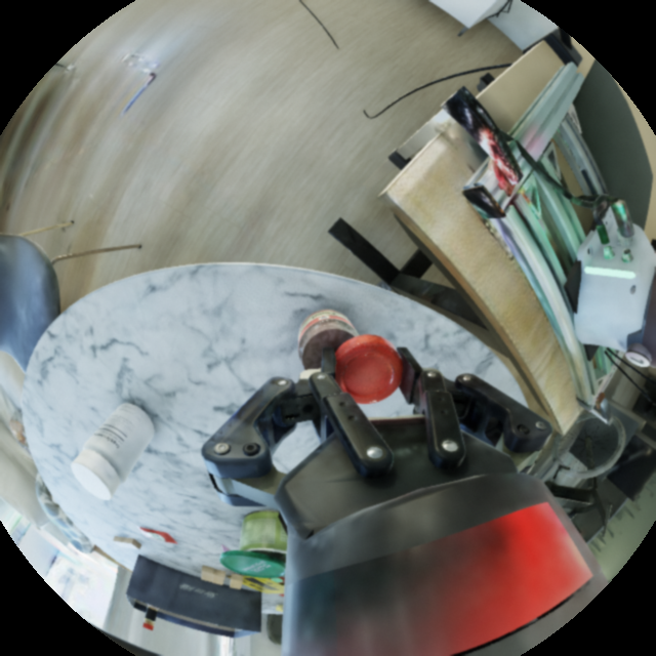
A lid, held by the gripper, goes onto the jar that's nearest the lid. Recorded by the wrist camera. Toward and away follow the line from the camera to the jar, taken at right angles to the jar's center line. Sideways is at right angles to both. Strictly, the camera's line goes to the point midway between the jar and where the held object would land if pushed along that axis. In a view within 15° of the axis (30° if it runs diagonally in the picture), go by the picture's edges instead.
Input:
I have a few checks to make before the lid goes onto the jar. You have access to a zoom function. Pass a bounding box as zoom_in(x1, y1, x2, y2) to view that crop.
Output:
zoom_in(250, 260, 440, 450)
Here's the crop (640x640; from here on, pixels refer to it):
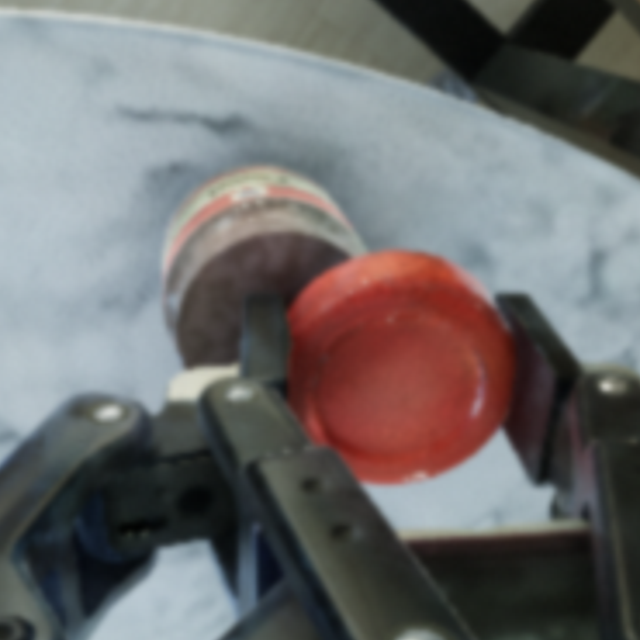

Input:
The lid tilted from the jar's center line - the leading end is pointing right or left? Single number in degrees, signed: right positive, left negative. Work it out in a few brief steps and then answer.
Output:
Leading end at (391, 355)
10 mm back along its center line: (398, 383)
If it were straight, that would be at (404, 378)
The difference has a component of 8.0 px left
At about 5.57 px/mm, that's 8.0 / 5.57 = 1.4 mm
Its tail end leans asin(1.4 / 10) = 8° that way, so its leading end points right
Answer: 8

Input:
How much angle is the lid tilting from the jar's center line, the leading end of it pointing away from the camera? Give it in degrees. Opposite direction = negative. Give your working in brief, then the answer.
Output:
Leading end at (391, 355)
10 mm back along its center line: (398, 383)
If it were straight, that would be at (404, 378)
The difference has a component of 2.3 px away from the camera
At about 4.78 px/mm, that's 2.3 / 4.78 = 0.5 mm
Its tail end leans asin(0.5 / 10) = 3° that way, so its leading end points towards the camera
Answer: -3

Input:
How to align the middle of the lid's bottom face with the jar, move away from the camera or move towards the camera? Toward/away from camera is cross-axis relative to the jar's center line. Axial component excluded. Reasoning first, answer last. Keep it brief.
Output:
Leading end at (391, 355), jar at (279, 331)
Gap along the axis ≈ 7.3 mm
Pushed straight on, it lands at (382, 340)
Its miss has a component of 51.0 px away from the camera
Scale that way ≈ 4.62 px/mm
Offset = 51.0 / 4.62 = 11.0 mm
Answer: Towards
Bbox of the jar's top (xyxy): [176, 231, 380, 420]
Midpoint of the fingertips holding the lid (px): (383, 334)
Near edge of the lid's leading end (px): (349, 259)
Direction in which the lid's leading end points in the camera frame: [0.00, -0.38, 0.92]
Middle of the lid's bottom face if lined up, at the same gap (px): (284, 346)
